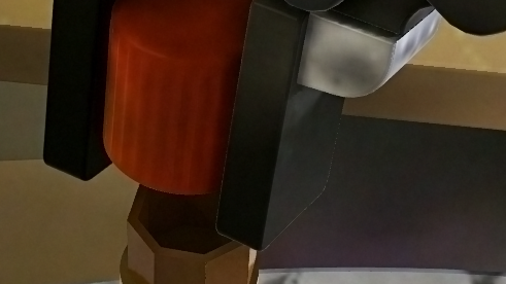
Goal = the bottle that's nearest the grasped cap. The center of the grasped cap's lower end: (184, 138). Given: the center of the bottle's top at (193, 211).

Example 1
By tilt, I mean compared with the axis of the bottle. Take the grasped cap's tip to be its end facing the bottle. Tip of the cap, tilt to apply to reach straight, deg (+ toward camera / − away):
-4.3°
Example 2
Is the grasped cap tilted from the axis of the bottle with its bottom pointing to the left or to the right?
Left
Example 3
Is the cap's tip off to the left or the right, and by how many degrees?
The left, 1.5°
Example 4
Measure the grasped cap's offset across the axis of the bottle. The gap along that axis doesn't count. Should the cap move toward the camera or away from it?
toward
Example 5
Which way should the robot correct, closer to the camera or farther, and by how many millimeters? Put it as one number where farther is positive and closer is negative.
-5 mm
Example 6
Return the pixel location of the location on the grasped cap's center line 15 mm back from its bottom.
(189, 53)
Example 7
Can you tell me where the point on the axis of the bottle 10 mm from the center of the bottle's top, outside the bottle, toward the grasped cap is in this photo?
(195, 162)
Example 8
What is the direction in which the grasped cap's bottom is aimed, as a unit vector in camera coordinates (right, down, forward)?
[-0.10, 0.77, 0.62]
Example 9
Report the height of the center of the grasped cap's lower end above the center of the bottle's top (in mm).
9
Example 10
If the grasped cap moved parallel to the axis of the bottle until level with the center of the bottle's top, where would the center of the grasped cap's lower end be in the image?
(183, 185)
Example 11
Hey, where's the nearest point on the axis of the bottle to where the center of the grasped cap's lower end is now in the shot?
(195, 164)
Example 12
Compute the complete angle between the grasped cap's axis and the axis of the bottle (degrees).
4.5
